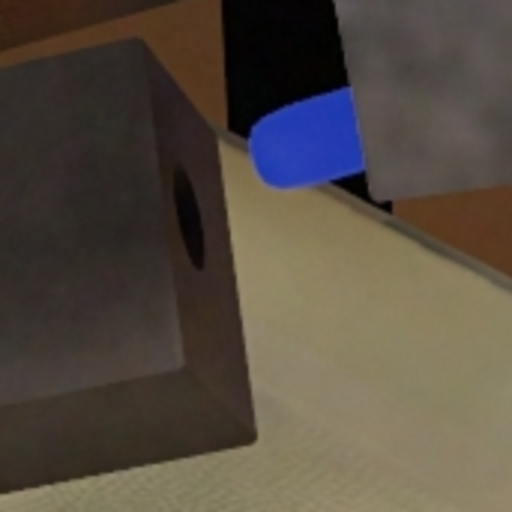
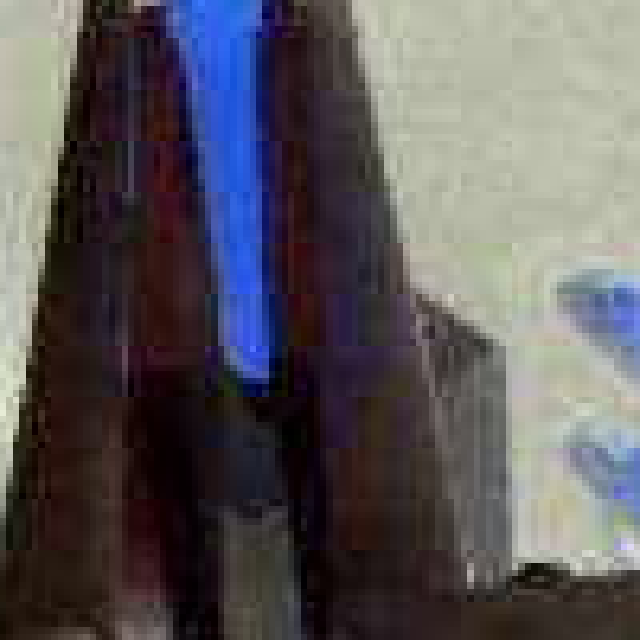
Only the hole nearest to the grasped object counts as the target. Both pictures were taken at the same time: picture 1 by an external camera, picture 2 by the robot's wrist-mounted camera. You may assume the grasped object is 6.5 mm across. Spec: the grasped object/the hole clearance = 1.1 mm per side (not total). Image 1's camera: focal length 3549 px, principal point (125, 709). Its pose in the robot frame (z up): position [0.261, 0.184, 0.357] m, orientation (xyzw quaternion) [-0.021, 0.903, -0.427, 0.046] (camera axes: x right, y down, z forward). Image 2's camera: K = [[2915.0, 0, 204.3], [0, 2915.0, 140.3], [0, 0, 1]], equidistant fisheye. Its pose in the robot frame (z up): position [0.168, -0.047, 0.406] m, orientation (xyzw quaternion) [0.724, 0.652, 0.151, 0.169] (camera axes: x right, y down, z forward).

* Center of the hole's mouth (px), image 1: (189, 217)
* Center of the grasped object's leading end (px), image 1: (255, 158)
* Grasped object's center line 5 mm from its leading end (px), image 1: (316, 140)
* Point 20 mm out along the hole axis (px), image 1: (439, 162)
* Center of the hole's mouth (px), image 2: (296, 390)
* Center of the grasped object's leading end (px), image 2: (265, 360)
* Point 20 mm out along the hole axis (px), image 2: (275, 194)
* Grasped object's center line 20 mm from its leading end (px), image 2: (237, 169)
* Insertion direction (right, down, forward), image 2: [0.10, 0.77, 0.63]
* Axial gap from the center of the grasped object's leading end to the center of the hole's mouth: 6 mm
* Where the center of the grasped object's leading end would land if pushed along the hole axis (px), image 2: (271, 416)
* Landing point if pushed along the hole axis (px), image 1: (181, 174)

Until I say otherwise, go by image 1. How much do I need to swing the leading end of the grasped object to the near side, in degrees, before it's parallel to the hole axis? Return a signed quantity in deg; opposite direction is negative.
1

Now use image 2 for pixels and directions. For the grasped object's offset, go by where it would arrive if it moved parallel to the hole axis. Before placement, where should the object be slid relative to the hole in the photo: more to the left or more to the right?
It should be slid more to the right.
